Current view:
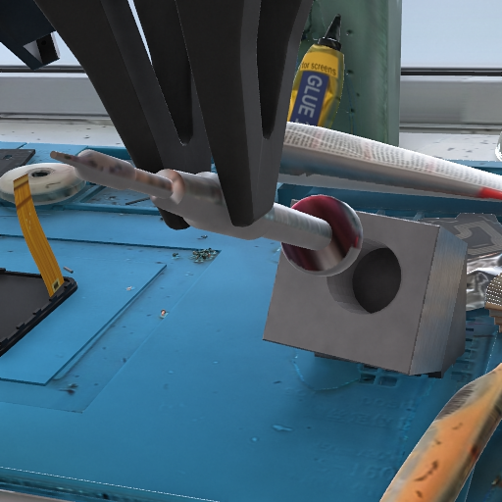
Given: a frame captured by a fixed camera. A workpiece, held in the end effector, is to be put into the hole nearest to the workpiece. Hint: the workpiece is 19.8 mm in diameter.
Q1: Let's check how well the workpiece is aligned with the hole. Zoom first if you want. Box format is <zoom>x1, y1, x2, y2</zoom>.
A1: <zoom>170, 150, 460, 440</zoom>
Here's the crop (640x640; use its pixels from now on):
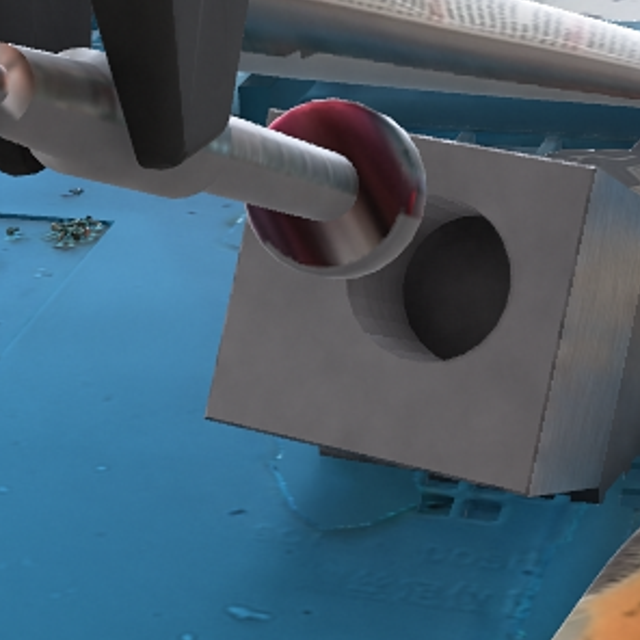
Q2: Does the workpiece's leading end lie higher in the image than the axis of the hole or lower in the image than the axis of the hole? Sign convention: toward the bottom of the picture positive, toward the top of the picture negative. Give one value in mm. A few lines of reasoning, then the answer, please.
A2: Leading end at (343, 192), hole at (427, 278)
Gap along the axis ≈ 52.1 mm
Pushed straight in, it lands at (451, 231)
Its miss has a component of 45.7 px toward the top of the picture
Scale that way ≈ 7.29 px/mm
Offset = 45.7 / 7.29 = 6.3 mm
=> -6.3
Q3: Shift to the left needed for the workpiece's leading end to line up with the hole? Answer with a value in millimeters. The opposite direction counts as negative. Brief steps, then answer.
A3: Leading end at (343, 192), hole at (427, 278)
Gap along the axis ≈ 52.1 mm
Pushed straight in, it lands at (451, 231)
Its miss has a component of 24.9 px to the right
Scale that way ≈ 7.16 px/mm
Offset = 24.9 / 7.16 = 3.5 mm
=> +3.5
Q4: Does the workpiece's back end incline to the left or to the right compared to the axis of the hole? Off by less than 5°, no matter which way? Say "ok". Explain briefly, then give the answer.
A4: Leading end at (343, 192)
50 mm back along its center line: (191, 145)
If it were straight, that would be at (189, 135)
The difference has a component of 1.8 px to the right
At about 10.17 px/mm, that's 1.8 / 10.17 = 0.2 mm
Its back end leans asin(0.2 / 50) = 0° that way
=> ok
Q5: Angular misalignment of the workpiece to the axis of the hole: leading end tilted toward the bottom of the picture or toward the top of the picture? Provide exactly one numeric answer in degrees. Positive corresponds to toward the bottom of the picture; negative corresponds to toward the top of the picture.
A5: -1
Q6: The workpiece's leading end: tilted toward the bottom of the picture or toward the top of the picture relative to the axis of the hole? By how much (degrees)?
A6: 1° up
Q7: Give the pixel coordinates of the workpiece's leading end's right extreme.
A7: (429, 188)
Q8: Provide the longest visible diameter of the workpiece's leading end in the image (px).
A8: 176
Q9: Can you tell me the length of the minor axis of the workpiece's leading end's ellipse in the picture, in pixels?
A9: 167
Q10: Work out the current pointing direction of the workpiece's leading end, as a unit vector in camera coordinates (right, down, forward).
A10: [0.35, 0.07, 0.93]
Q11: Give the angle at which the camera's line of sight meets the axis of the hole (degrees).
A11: 15
